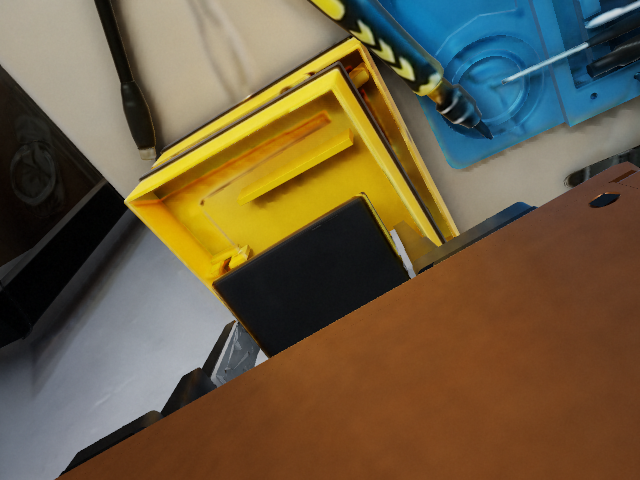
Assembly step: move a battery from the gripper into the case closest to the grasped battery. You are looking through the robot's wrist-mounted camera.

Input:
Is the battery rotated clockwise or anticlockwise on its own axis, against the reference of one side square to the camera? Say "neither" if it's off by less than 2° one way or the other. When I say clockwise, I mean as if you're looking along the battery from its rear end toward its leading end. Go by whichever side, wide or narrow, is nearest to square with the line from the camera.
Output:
Anticlockwise
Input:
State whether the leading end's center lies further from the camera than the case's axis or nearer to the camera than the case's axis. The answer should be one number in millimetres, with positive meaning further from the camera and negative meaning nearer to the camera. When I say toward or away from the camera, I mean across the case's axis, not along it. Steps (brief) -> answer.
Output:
Leading end at (344,322), case at (330,287)
Gap along the axis ≈ 17.0 mm
Pushed straight in, it lands at (345,294)
Its miss has a component of 6.6 px further from the camera
Scale that way ≈ 1.75 px/mm
Offset = 6.6 / 1.75 = 3.8 mm
So: 3.8
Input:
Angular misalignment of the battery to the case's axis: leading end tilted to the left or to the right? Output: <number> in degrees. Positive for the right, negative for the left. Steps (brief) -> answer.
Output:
Leading end at (344,322)
10 mm back along its center line: (347,337)
If it were straight, that would be at (343,341)
The difference has a component of 3.1 px to the right
At about 2.61 px/mm, that's 3.1 / 2.61 = 1.2 mm
Its rear end leans asin(1.2 / 10) = 7° that way, so its leading end points to the left
So: -7
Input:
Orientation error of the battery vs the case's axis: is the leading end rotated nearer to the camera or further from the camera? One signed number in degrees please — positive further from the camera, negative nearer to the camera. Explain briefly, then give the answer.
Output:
Leading end at (344,322)
10 mm back along its center line: (347,337)
If it were straight, that would be at (343,341)
The difference has a component of 4.0 px nearer to the camera
At about 1.81 px/mm, that's 4.0 / 1.81 = 2.2 mm
Its rear end leans asin(2.2 / 10) = 13° that way, so its leading end points further from the camera
So: 13
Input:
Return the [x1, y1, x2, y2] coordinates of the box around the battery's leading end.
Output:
[209, 189, 464, 428]
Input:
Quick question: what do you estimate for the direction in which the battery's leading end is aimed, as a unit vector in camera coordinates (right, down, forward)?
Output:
[-0.06, -0.38, 0.92]
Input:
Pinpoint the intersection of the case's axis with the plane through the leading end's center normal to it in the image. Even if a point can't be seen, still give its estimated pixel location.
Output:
(328,315)
